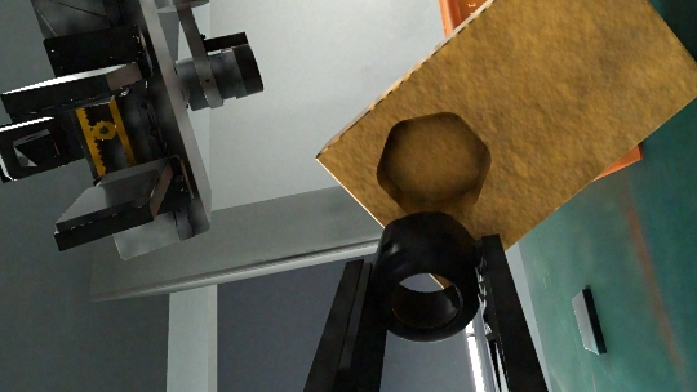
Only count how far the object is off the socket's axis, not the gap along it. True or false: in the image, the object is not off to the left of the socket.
False
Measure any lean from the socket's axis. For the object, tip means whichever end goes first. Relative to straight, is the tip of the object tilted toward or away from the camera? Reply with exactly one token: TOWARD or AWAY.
TOWARD
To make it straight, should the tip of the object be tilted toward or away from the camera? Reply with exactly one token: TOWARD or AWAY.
AWAY
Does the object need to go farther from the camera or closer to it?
Closer to the camera, by 31.7 mm.
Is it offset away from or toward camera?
Away
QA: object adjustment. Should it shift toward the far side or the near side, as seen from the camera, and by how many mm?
Near side, 31.7 mm
